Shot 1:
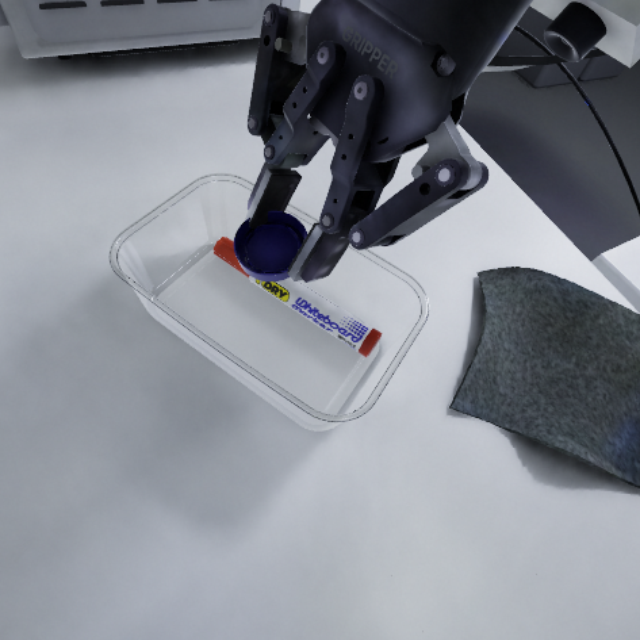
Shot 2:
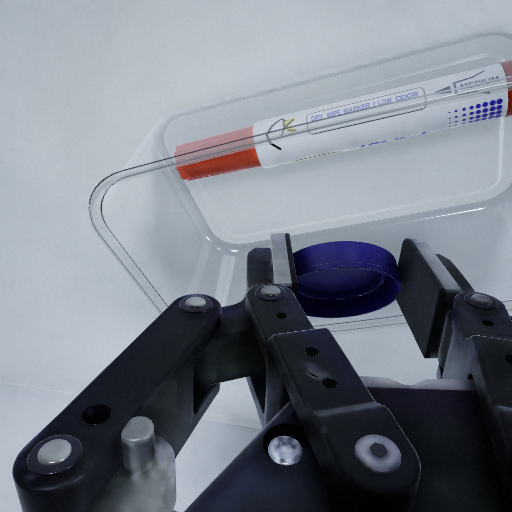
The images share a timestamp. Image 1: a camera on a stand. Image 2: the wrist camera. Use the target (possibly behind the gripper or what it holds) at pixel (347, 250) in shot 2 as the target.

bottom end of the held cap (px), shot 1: (272, 250)
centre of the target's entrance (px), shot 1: (270, 274)
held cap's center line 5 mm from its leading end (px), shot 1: (271, 245)
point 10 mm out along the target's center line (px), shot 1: (271, 263)
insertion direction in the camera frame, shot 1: [-0.11, 0.57, 0.81]
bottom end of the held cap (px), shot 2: (336, 270)
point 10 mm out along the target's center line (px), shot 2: (349, 271)
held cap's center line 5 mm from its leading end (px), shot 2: (337, 283)
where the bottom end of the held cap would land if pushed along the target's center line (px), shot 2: (334, 242)
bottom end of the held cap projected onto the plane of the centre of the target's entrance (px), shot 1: (271, 265)

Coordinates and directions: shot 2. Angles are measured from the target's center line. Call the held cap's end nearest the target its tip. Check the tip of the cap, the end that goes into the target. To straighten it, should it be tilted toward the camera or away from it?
Away from it

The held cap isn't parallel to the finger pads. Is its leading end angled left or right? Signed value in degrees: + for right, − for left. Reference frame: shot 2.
-1

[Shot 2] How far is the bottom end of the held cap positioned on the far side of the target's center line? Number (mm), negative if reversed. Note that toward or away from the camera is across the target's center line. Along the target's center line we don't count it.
-5

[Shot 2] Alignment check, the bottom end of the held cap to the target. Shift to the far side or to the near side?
far side

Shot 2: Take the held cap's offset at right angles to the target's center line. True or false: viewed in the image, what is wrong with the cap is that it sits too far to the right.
False

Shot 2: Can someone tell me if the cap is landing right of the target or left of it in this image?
It's landing left of it.
